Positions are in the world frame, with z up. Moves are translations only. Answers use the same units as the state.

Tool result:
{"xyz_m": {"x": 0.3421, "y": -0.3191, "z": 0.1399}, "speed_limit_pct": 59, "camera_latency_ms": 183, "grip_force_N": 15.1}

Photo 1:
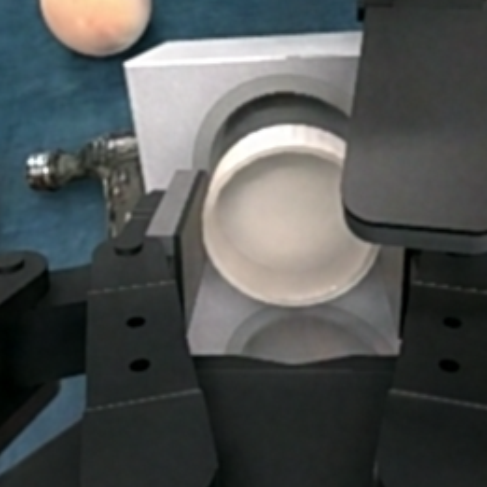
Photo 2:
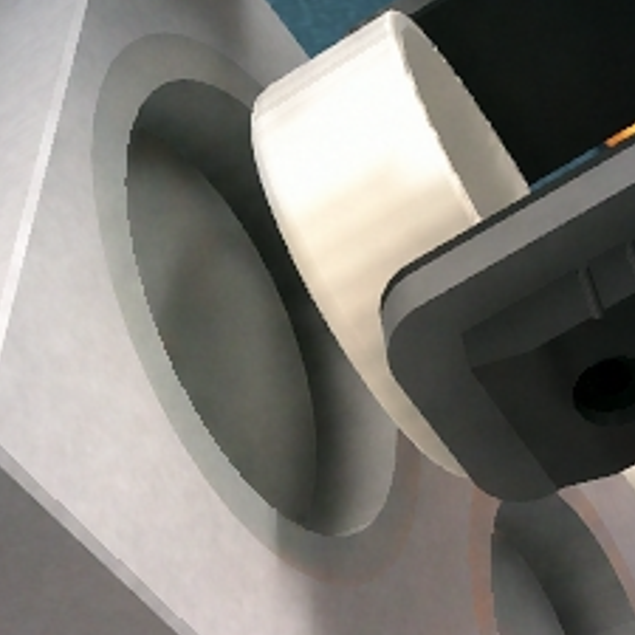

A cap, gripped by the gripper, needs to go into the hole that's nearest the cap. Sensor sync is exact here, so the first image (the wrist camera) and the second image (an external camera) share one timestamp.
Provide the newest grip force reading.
15.1 N
